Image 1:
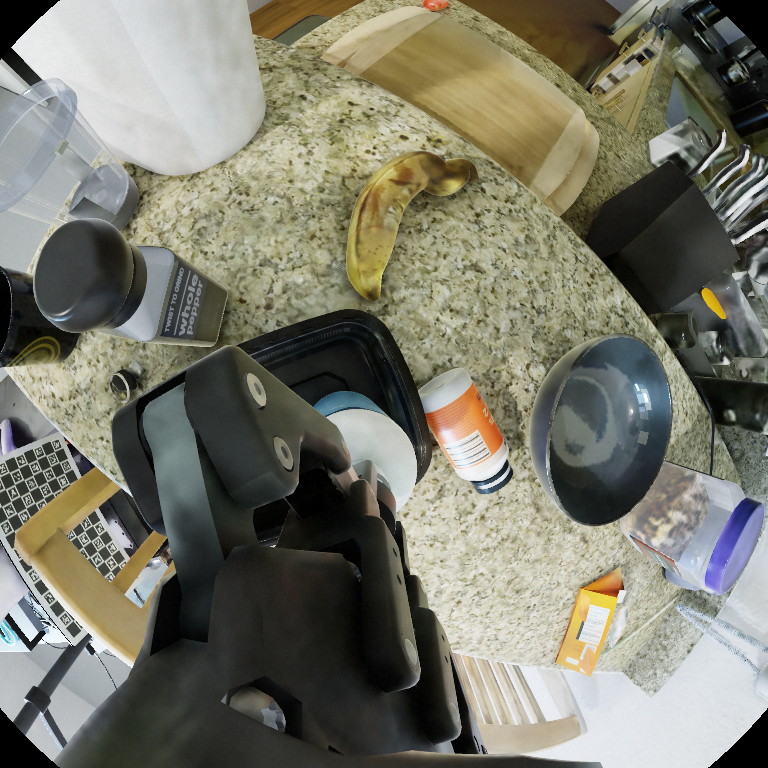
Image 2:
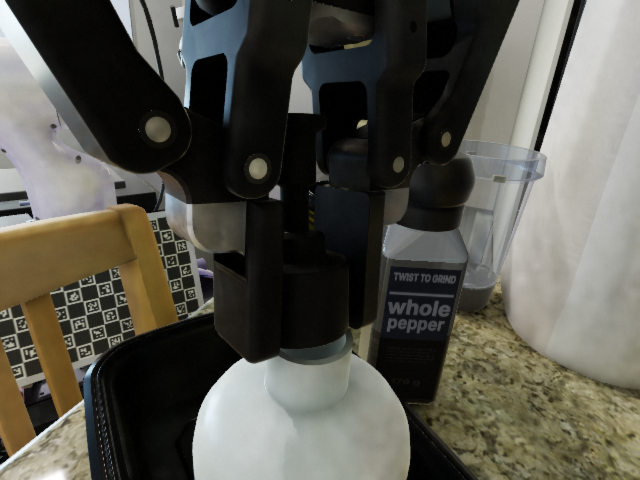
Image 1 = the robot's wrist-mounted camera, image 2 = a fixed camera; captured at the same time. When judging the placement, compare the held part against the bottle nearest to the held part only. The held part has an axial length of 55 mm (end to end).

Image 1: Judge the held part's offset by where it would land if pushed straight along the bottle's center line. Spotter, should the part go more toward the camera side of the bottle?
Yes
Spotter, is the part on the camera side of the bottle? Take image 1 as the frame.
No
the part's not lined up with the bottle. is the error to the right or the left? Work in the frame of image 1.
to the left
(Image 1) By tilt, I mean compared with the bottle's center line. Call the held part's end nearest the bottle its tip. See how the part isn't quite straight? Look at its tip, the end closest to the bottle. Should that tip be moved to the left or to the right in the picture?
Left
